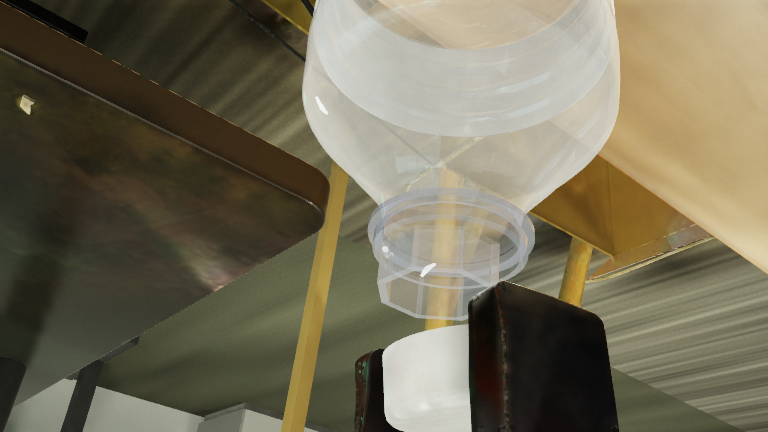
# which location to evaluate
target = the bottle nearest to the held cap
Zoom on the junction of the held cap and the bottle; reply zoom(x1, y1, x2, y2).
zoom(330, 150, 610, 430)
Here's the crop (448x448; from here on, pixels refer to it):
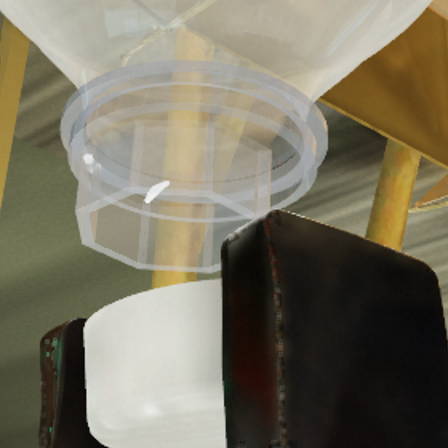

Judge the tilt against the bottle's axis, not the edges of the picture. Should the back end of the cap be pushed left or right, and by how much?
Left, 10°

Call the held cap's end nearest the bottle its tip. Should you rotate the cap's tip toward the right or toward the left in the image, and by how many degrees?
Toward the right, 10°

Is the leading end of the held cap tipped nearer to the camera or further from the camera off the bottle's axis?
Nearer

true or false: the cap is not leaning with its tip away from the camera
true

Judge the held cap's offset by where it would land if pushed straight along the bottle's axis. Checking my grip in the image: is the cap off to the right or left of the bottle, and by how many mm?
Right, 4 mm

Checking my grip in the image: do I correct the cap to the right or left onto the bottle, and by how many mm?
Left, 4 mm

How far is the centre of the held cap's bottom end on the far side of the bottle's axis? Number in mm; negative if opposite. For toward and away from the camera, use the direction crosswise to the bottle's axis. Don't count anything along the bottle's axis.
2

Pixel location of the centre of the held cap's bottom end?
(210,320)

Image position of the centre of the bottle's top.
(173,233)

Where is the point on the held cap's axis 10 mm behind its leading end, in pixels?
(223,417)

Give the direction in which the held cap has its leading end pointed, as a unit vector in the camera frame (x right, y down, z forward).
[-0.08, -0.88, 0.46]

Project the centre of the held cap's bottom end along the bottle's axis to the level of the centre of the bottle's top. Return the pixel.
(214,242)

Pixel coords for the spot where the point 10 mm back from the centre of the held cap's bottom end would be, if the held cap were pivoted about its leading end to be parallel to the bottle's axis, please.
(206,415)
